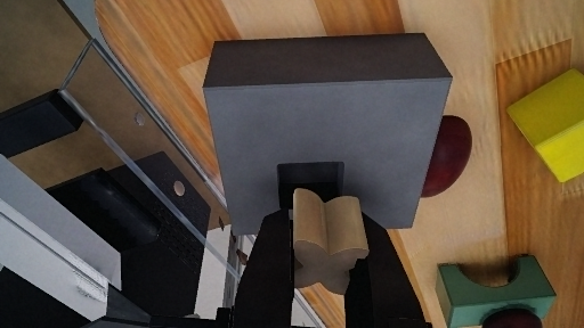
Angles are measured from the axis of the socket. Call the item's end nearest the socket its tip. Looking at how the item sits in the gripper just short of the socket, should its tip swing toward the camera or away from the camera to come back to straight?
Its tip should swing 6° toward the camera.

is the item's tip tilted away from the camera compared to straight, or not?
yes

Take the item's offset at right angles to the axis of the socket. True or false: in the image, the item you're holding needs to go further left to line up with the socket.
True

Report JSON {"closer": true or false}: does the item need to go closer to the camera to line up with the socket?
{"closer": true}

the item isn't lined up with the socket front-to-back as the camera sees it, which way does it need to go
forward, toward the camera

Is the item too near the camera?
No

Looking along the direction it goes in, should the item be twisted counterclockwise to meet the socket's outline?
Yes.
